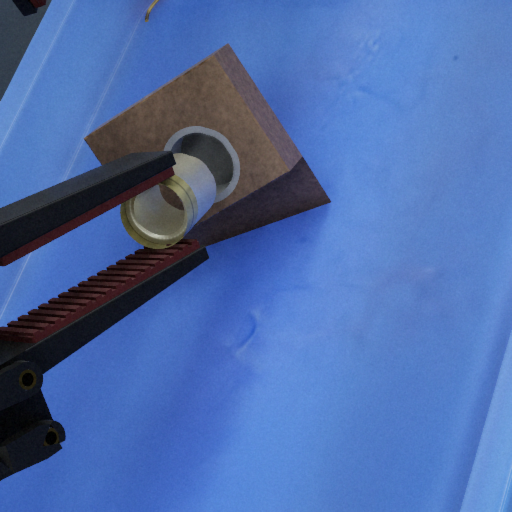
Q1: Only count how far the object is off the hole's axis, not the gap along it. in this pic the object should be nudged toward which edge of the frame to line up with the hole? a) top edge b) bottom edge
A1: b
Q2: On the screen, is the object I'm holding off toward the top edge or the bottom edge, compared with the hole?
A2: top
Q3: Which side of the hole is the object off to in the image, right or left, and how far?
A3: Right, 2.6 mm
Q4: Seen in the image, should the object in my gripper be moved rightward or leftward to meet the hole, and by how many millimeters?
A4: Leftward, 2.6 mm
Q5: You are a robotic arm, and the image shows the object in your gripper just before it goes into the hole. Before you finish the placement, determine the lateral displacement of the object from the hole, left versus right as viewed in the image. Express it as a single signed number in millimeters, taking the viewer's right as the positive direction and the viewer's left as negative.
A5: +2.6 mm
